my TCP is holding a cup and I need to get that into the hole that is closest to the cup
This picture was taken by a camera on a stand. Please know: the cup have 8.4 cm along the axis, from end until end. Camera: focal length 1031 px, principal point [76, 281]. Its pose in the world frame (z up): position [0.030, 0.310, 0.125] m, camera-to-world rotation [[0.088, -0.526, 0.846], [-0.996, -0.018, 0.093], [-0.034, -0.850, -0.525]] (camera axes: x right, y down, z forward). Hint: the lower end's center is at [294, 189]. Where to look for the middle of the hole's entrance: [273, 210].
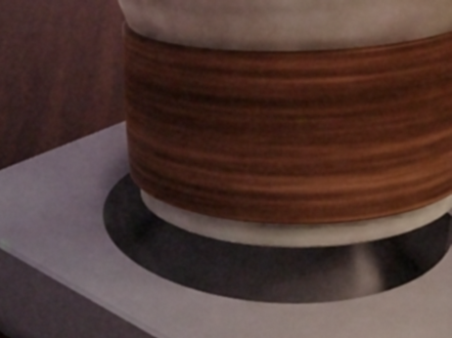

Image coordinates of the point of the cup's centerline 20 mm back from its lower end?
[296, 96]

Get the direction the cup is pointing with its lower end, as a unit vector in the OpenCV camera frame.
[0.07, 0.90, 0.42]

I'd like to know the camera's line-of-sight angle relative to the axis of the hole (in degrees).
62

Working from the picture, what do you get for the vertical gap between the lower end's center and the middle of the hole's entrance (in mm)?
3.8

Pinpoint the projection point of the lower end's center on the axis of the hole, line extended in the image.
[275, 194]

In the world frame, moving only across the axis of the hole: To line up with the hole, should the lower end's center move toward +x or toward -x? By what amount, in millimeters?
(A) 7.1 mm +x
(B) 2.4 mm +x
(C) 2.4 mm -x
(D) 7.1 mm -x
C

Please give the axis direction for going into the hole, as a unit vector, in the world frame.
[0.00, 0.00, -1.00]

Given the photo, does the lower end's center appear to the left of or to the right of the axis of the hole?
Right

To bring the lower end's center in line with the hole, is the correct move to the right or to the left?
Left

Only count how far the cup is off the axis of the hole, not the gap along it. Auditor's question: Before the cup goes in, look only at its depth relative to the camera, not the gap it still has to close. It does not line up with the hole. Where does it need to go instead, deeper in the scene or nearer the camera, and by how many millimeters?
Nearer the camera, 2.9 mm

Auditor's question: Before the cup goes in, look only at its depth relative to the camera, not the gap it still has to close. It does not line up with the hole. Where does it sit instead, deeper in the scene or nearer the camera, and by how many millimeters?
Deeper in the scene, 2.9 mm

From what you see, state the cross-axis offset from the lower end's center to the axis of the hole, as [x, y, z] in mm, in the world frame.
[-2.4, 4.2, 0.0]

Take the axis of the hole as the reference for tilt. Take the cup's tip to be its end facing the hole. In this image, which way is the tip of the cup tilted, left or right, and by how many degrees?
Right, 3 degrees

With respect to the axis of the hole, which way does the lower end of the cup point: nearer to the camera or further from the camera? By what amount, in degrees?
6° nearer
